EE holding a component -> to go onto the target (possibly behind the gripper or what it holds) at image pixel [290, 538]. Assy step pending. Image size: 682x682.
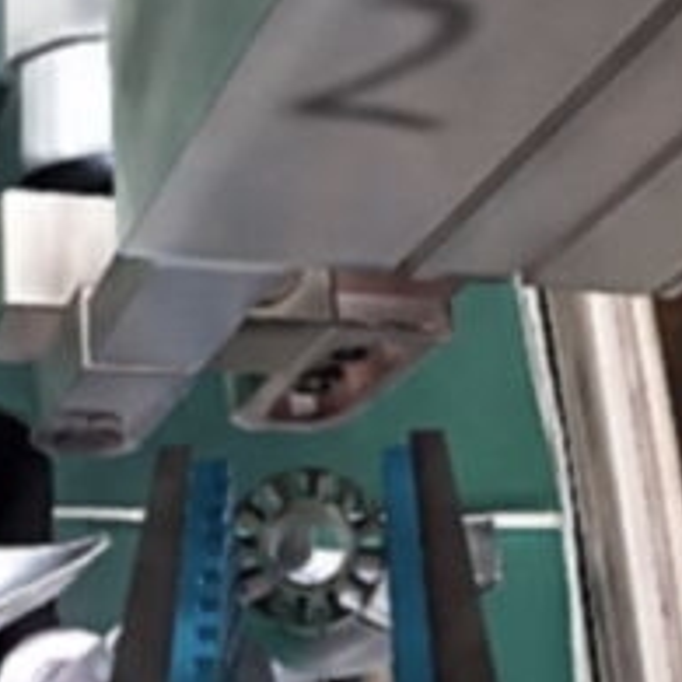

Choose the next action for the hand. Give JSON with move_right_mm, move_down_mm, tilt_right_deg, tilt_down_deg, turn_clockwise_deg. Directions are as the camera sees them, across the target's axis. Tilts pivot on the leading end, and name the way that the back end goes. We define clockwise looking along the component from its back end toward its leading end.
{"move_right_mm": -0.5, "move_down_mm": -3.8, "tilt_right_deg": 23, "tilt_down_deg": -7, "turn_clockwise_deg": 0}
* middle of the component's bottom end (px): (310, 560)
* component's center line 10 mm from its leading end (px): (307, 547)
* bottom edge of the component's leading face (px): (311, 636)
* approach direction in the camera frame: [-0.32, 0.34, 0.89]
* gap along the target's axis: 5.0 mm
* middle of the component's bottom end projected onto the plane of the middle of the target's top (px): (294, 570)
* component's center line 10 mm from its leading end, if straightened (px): (343, 538)
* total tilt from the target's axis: 24.2°
